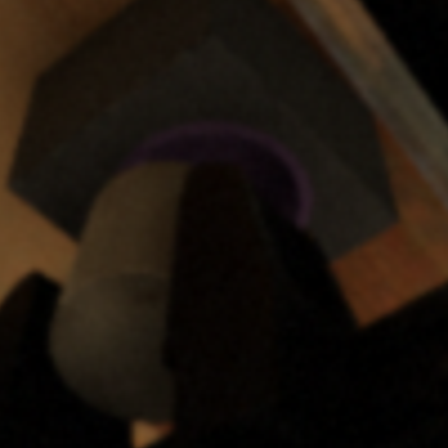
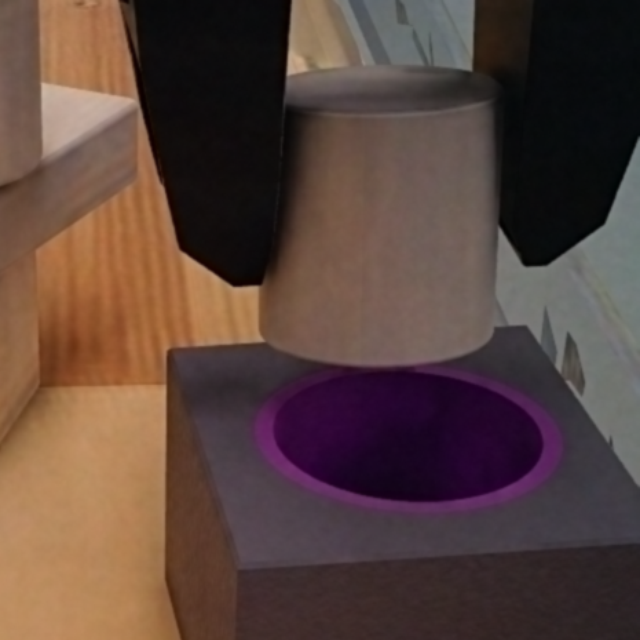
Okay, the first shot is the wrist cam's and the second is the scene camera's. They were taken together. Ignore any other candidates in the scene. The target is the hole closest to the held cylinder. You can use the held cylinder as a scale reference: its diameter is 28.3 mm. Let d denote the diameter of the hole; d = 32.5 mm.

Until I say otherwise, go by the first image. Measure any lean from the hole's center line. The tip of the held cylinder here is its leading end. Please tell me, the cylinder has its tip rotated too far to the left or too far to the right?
Too far to the right.
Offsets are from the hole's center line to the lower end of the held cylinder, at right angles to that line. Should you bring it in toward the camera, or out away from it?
Out away from it
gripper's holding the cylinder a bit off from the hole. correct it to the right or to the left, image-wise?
to the right
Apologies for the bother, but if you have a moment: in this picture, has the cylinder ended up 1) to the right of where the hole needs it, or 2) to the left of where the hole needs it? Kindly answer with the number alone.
2
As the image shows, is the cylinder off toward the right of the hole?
No
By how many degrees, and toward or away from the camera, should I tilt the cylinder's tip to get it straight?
6 degrees, toward the camera.
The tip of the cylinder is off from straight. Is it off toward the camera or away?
away
